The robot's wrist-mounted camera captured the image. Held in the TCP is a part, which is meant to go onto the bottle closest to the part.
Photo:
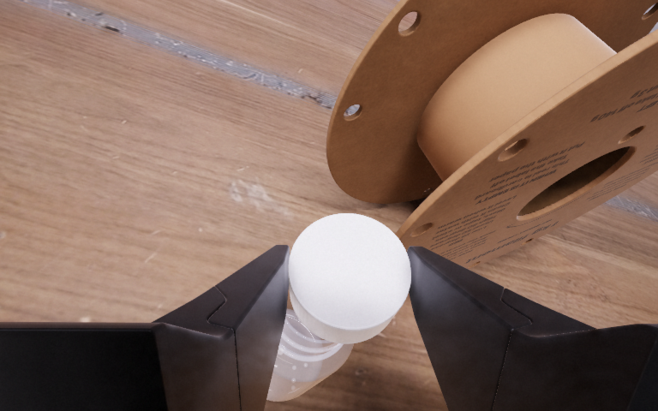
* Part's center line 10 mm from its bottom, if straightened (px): x=354, y=273
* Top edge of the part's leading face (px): x=343, y=236
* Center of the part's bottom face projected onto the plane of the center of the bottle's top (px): x=336, y=295

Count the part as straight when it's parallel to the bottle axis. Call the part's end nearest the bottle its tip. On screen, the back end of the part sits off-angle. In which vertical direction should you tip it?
Up

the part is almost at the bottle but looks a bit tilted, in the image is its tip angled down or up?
its tip is angled up.
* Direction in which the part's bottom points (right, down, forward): [-0.06, 0.52, 0.85]

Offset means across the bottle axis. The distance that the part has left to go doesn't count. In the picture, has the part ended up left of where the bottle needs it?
No

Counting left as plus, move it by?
5.7 mm

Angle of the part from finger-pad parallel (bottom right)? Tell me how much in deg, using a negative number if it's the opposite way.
-1
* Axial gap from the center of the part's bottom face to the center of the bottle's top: 8.5 mm
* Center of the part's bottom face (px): x=344, y=286

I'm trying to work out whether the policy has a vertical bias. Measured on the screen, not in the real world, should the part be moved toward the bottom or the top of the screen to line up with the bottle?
Bottom

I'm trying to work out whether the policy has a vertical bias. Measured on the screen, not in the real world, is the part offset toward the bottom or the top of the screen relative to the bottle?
Top
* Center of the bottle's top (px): x=321, y=297
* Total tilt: 14°
